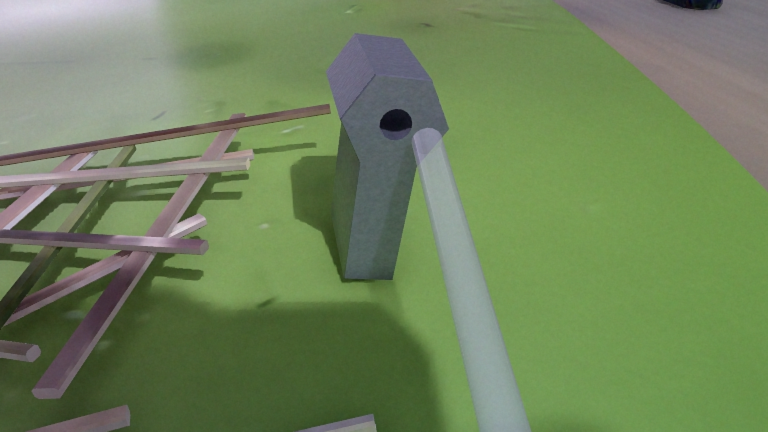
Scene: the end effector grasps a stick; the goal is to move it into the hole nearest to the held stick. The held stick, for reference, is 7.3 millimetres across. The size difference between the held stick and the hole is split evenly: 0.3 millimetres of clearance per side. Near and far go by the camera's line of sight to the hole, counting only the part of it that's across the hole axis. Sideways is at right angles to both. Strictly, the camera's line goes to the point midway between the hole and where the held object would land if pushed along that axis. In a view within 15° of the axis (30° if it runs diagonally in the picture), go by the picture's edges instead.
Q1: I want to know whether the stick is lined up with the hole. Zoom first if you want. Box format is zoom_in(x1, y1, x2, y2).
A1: zoom_in(340, 50, 480, 190)
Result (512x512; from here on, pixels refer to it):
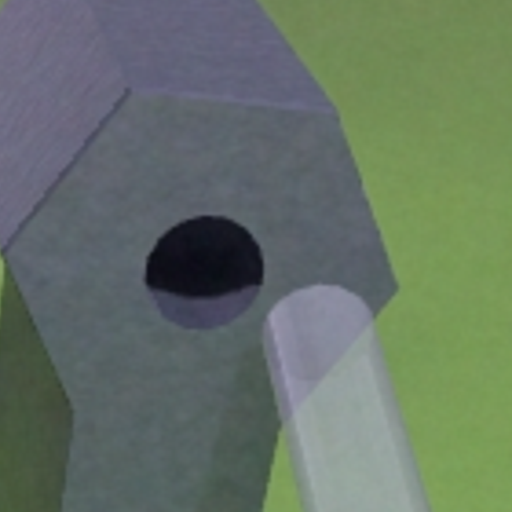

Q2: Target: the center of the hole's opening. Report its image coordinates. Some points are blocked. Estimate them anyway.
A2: (204, 273)

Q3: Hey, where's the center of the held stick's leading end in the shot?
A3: (317, 333)

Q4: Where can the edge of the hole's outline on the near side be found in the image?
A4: (177, 223)

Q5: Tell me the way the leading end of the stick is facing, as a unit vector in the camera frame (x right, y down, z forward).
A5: [-0.10, -0.64, 0.77]

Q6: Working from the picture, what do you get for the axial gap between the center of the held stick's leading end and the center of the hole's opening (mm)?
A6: 4.1

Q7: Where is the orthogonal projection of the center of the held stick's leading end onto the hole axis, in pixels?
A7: (216, 297)

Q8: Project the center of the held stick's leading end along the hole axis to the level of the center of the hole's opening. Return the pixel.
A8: (304, 309)

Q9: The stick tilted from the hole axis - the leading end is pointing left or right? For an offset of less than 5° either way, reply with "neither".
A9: Right

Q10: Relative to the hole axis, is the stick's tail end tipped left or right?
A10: Left

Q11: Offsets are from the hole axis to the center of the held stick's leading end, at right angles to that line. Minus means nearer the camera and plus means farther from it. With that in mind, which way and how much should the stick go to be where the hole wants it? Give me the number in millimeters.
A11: -5.7 mm

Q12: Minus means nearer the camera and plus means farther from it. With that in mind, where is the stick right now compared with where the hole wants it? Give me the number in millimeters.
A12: +5.7 mm

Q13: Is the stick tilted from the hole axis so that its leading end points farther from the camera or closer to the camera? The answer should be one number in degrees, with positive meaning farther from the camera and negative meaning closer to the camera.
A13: -7.2

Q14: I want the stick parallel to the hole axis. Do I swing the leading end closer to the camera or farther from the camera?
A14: Farther

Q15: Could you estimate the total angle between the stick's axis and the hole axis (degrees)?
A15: 10.7
